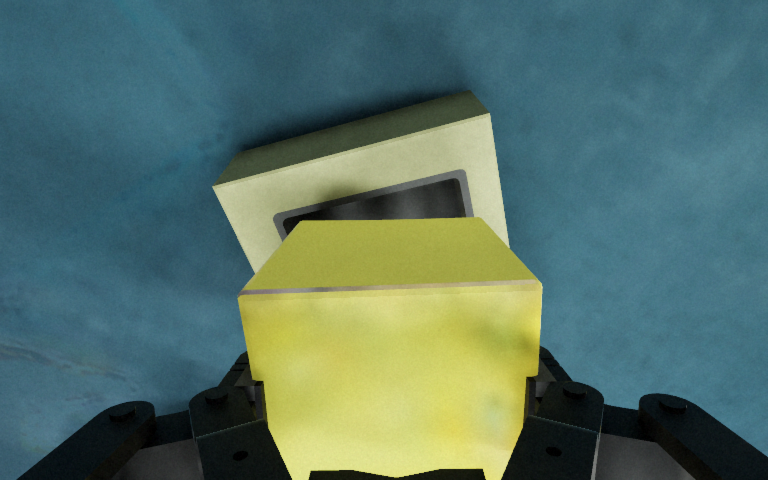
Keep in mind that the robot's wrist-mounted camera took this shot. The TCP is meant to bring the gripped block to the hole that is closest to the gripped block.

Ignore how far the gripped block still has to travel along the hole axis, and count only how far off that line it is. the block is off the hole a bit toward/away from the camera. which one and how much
away, 3.1 mm
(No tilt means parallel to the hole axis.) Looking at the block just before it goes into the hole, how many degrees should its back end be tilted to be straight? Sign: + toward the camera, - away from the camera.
-15°
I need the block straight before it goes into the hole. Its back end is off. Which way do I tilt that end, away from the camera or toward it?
Away from the camera.
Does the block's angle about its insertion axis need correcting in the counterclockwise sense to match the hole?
Yes.
